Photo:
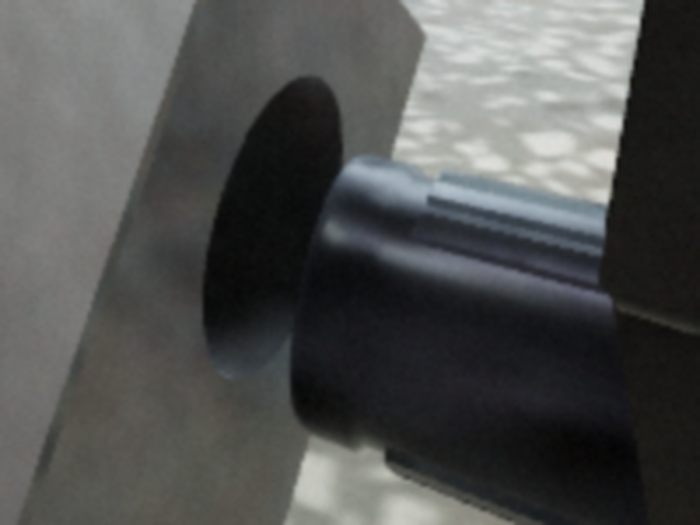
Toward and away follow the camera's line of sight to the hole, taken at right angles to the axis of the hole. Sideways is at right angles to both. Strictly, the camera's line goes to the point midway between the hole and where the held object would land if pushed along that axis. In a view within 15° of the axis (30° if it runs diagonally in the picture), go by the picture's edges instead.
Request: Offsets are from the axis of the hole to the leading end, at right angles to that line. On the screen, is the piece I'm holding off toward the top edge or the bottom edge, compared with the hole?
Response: bottom
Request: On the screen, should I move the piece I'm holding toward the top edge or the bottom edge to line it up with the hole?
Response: top
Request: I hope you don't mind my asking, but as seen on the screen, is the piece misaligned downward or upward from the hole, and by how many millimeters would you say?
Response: Downward, 4 mm
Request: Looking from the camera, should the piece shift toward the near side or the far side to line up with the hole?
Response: Near side
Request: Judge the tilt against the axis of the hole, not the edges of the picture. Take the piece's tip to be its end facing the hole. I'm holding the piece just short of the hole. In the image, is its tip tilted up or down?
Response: Down
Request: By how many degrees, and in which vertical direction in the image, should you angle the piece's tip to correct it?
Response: 4.0° up
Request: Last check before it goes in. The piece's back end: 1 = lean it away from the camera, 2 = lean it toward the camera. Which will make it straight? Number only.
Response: 2
